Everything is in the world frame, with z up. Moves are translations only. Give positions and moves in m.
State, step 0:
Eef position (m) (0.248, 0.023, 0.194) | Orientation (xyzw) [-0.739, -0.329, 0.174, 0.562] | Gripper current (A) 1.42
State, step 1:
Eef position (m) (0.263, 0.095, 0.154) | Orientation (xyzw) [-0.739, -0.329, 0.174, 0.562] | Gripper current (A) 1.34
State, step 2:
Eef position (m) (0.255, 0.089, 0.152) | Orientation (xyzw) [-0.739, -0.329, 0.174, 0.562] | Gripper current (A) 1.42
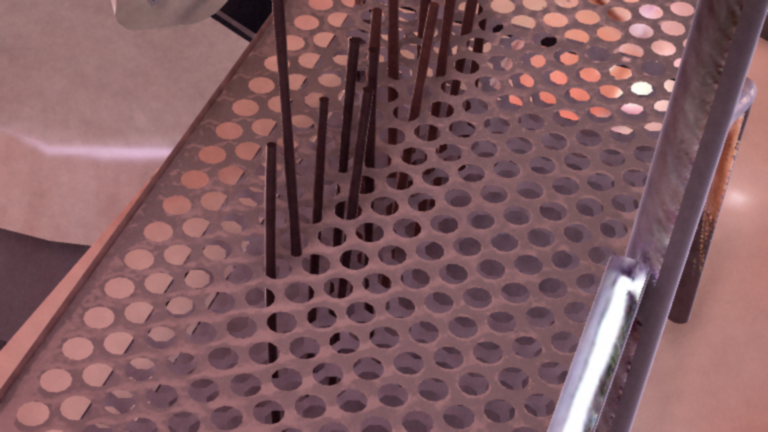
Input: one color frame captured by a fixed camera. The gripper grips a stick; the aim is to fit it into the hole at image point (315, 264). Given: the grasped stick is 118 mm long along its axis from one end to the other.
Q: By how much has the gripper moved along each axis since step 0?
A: (0.007, 0.066, -0.042)
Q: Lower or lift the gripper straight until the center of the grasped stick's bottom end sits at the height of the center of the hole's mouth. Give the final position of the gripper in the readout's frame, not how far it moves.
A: (0.255, 0.089, 0.152)
